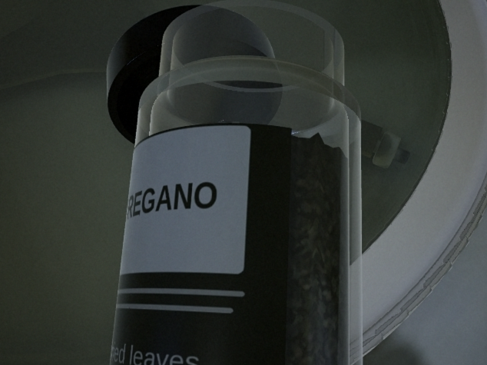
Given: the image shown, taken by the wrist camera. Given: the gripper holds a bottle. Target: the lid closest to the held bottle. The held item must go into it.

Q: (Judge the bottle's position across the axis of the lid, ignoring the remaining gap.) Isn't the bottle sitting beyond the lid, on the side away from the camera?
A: No
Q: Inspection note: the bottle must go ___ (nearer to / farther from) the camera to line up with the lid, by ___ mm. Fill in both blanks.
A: Farther from, 22.8 mm
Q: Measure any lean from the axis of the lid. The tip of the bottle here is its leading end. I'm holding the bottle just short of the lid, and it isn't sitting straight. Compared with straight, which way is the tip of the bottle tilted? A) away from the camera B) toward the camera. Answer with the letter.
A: B
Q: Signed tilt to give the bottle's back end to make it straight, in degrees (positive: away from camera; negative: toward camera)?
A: -17°
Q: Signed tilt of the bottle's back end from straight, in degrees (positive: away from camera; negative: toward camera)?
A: +17°
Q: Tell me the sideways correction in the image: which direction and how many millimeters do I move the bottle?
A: Left, 14.8 mm
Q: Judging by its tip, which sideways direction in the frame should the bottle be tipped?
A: Left
